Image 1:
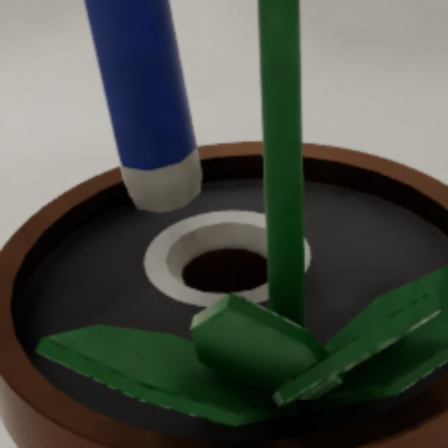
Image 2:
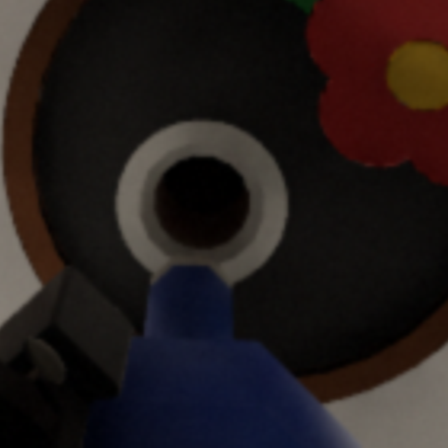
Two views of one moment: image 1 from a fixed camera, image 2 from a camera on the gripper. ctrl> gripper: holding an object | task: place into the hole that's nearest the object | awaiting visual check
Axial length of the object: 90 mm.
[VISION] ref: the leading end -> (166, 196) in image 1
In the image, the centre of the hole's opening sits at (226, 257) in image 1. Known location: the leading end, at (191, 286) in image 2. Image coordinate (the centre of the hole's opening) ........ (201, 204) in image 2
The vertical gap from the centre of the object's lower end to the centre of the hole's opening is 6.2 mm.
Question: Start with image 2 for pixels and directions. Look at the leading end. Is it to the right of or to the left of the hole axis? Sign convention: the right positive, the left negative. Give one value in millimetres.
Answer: -1.0

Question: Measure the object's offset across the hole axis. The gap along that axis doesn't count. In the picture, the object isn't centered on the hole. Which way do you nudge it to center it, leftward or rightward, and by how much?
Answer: Rightward, 1.0 mm

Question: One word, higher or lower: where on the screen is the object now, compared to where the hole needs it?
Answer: lower

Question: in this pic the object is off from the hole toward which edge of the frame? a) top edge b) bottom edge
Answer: b

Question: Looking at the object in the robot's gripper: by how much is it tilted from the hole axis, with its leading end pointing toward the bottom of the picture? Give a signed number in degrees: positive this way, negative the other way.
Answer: -7

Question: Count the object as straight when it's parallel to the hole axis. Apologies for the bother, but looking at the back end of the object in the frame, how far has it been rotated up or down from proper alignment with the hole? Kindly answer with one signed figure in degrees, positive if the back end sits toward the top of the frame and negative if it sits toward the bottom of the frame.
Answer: -7°
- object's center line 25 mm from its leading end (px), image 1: (130, 22)
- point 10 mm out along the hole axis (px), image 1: (223, 193)
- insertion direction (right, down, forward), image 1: [0.09, 0.78, 0.61]
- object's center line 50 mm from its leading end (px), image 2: (183, 437)
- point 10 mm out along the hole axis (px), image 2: (200, 216)
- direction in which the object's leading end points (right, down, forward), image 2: [0.13, -0.23, 0.97]
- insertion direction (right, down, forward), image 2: [0.14, -0.11, 0.98]
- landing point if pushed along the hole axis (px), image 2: (192, 278)
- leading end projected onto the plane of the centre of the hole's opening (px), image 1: (169, 234)

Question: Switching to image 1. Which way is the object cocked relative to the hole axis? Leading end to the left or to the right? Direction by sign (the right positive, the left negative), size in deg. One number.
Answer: +6
